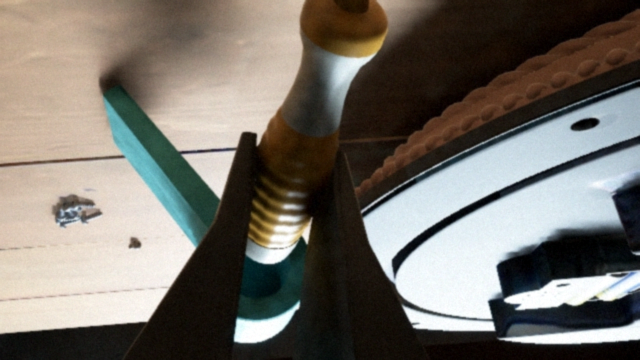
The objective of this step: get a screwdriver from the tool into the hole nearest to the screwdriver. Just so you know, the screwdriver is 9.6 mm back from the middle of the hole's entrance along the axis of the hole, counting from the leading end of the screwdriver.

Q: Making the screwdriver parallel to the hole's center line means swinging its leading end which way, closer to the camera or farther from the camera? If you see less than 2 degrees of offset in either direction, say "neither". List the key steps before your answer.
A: Leading end at (263, 246)
50 mm back along its center line: (313, 108)
If it were straight, that would be at (285, 170)
The difference has a component of 73.4 px farther from the camera
At about 4.35 px/mm, that's 73.4 / 4.35 = 16.9 mm
Its rear end leans asin(16.9 / 50) = 20° that way, so its leading end points closer to the camera
Final answer: farther

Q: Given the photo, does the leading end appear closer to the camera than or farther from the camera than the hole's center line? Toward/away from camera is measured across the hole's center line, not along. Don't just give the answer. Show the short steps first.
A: Leading end at (263, 246), hole at (256, 264)
Gap along the axis ≈ 9.6 mm
Pushed straight in, it lands at (260, 257)
Its miss has a component of 8.0 px farther from the camera
Scale that way ≈ 3.52 px/mm
Offset = 8.0 / 3.52 = 2.3 mm
Final answer: farther

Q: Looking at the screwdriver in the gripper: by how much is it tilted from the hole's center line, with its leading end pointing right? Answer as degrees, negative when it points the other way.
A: -2

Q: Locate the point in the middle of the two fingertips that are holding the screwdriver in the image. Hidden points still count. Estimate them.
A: (282, 178)

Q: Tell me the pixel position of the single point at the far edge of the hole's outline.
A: (265, 233)

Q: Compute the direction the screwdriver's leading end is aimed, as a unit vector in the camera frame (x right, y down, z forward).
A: [-0.27, 0.65, 0.71]

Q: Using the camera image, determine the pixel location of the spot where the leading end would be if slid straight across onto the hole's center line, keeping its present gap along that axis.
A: (259, 254)

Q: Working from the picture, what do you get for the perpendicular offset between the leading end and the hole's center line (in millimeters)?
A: 2.3 mm
